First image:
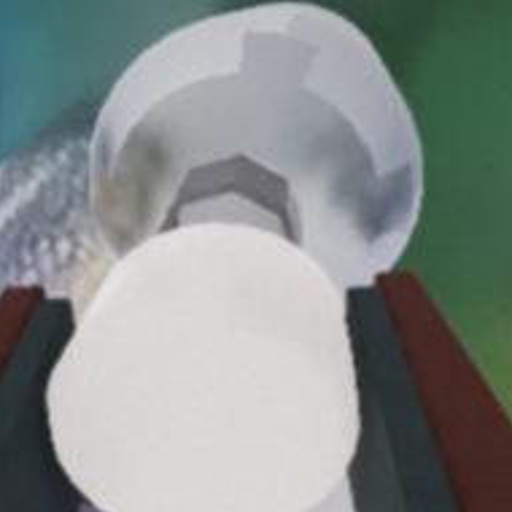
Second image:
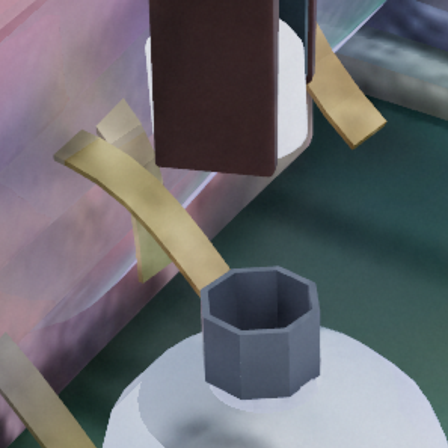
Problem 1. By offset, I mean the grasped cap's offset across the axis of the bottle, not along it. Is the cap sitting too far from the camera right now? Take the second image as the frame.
Yes
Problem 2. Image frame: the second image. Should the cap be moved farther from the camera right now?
No
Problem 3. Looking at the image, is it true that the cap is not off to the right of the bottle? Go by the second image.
Yes
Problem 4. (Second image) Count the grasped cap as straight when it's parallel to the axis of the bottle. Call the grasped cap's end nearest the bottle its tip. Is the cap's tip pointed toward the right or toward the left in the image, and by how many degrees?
Toward the left, 2°
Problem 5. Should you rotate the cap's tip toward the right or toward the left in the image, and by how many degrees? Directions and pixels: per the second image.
Toward the right, 2°
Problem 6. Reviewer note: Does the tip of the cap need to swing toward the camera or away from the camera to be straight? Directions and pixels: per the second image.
The tip needs to swing 3° away from the camera.
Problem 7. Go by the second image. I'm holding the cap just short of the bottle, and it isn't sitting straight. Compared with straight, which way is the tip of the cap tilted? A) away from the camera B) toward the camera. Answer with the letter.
B
